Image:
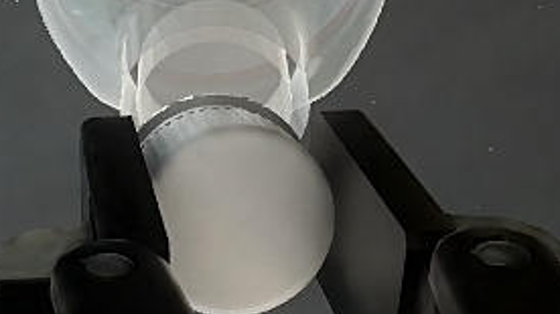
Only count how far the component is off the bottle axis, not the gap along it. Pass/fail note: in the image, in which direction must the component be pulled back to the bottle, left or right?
Right
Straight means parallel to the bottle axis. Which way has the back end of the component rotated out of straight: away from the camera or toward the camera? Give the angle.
Toward the camera, 18°
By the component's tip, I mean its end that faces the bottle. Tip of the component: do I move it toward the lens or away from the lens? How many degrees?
Toward the lens, 18°
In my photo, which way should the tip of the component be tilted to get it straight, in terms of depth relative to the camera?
Toward the camera
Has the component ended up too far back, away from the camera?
Yes
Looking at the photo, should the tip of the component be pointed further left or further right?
It should be pointed further right.
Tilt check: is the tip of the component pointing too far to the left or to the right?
left
